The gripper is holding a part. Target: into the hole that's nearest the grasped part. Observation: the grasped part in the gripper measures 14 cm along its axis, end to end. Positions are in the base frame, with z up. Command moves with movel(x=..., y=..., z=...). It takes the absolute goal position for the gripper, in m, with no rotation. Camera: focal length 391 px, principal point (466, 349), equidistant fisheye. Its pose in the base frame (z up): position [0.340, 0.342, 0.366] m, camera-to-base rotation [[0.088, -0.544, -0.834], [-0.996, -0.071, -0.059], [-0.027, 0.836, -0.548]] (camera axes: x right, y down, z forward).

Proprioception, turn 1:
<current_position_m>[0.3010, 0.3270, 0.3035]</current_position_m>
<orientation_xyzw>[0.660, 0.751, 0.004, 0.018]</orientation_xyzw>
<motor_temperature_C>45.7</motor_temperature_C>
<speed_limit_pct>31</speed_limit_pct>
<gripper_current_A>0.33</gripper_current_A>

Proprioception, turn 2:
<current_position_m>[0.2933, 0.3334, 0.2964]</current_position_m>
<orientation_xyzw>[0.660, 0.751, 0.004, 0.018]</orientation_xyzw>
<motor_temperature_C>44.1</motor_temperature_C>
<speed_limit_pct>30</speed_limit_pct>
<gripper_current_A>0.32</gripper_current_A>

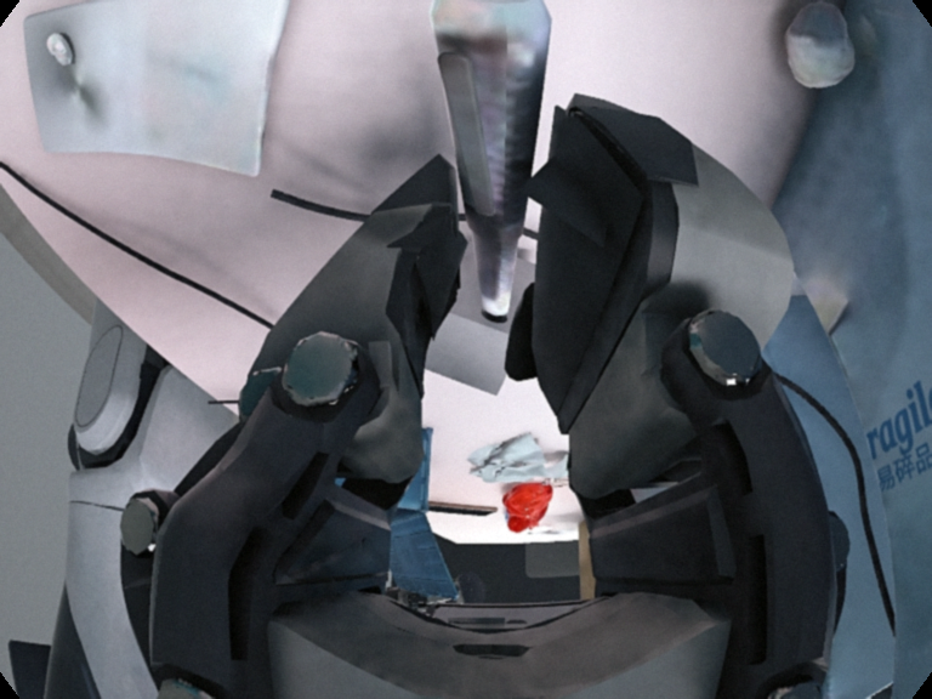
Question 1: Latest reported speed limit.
30%
